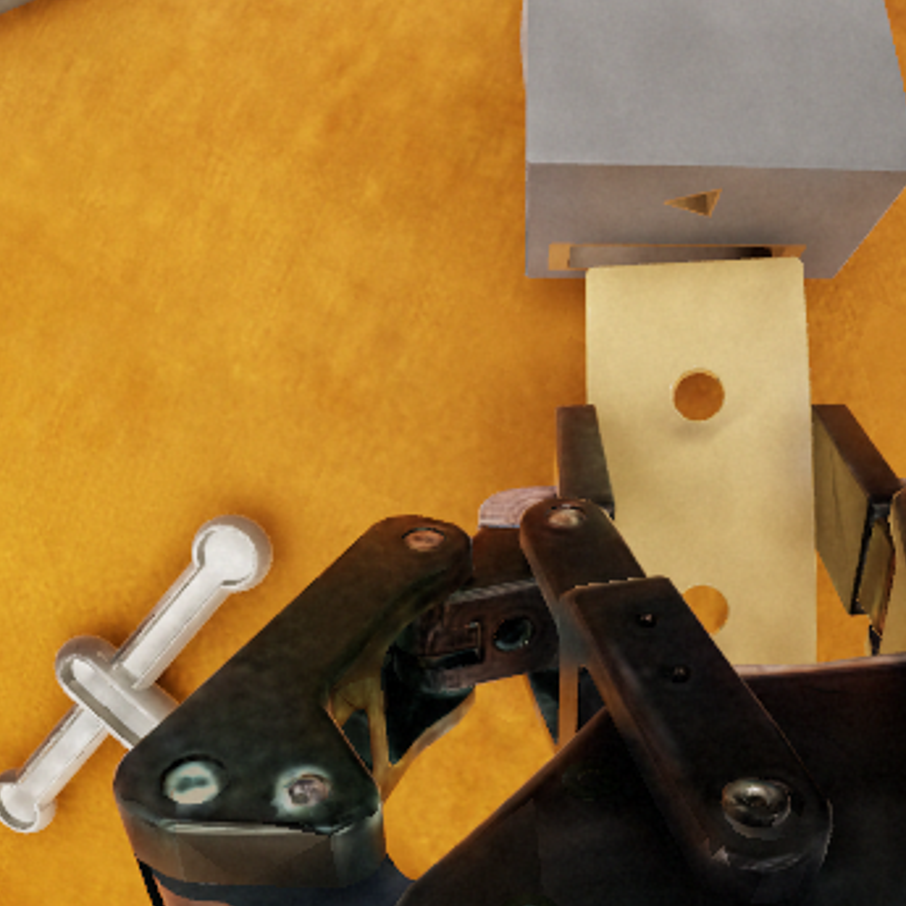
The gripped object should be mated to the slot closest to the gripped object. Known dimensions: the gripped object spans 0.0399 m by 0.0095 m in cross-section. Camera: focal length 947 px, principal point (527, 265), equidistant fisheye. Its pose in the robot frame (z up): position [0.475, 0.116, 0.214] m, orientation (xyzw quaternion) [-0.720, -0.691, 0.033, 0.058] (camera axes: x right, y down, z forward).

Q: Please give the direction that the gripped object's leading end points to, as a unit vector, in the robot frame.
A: [-0.99, 0.05, -0.15]
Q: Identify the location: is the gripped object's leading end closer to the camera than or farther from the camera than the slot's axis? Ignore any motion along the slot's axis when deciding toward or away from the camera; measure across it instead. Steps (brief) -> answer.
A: Leading end at (694, 268), slot at (676, 257)
Gap along the axis ≈ 3.6 mm
Pushed straight in, it lands at (693, 250)
Its miss has a component of 6.0 px closer to the camera
Scale that way ≈ 2.03 px/mm
Offset = 6.0 / 2.03 = 3.0 mm
Answer: Closer
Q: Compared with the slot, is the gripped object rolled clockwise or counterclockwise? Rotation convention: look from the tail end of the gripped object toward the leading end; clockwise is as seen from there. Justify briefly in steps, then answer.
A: Across its leading end, its midline runs from (589, 273) to (800, 262)
Matched to the slot, that would run from (588, 267) to (796, 269)
So it's rolled about 12° counterclockwise
Answer: Counterclockwise
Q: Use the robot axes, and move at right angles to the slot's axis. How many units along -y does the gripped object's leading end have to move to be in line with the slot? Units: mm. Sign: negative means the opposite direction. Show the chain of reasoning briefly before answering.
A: Move right ≈ -3.3 mm, along [0.00, 0.98, 0.20]
Move farther from the camera ≈ 3.0 mm, along [0.26, 0.20, -0.95]
y: -3.3 × 0.98 + 3.0 × 0.2 = -2.6 mm
Answer: 2.6
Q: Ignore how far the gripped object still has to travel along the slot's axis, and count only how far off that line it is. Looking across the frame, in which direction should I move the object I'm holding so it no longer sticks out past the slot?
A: To the left.
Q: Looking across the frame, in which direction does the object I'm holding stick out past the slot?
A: To the right.
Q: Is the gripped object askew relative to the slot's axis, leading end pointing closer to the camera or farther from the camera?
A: Closer
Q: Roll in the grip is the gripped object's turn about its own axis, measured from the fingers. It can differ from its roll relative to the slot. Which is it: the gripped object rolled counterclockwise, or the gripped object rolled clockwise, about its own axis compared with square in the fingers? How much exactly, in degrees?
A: Counterclockwise, 12°
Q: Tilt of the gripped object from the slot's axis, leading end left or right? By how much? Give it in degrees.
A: Right, 1°
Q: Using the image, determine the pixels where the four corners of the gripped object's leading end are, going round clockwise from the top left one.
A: (585, 266), (801, 255), (798, 269), (592, 280)
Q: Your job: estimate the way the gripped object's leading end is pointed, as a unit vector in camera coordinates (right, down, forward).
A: [0.01, -0.96, 0.27]
